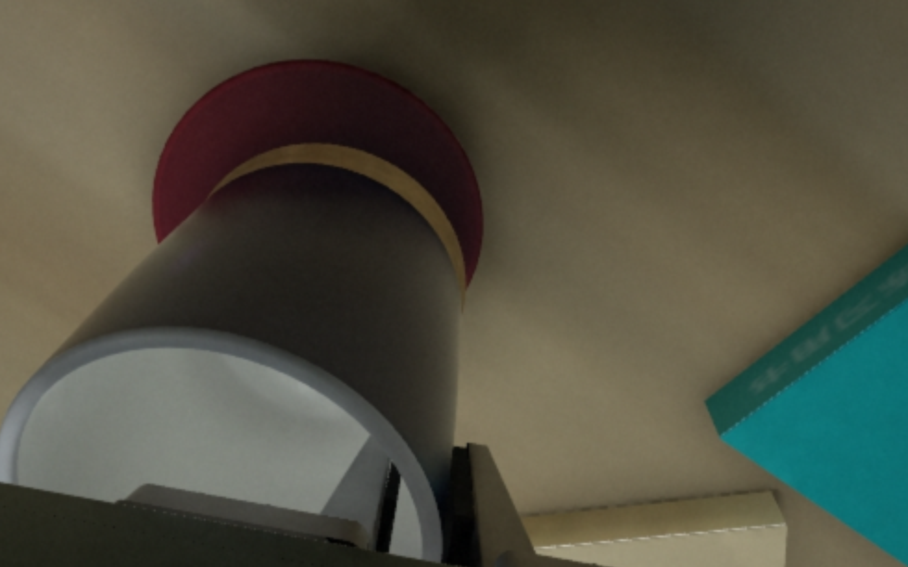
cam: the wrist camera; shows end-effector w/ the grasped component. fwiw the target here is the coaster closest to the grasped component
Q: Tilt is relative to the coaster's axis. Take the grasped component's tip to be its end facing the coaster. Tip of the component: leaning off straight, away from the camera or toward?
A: Away
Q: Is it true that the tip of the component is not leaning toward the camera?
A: Yes
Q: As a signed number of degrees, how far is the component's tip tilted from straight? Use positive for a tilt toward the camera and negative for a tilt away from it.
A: -3°
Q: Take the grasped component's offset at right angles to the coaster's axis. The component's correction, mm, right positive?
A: -6.1 mm
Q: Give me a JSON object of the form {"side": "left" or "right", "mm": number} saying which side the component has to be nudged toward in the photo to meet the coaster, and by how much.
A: {"side": "left", "mm": 6.1}
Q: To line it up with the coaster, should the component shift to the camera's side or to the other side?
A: the camera's side
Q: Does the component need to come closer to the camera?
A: Yes.
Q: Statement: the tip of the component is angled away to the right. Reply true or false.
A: true
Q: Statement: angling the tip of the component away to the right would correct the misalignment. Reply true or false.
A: false
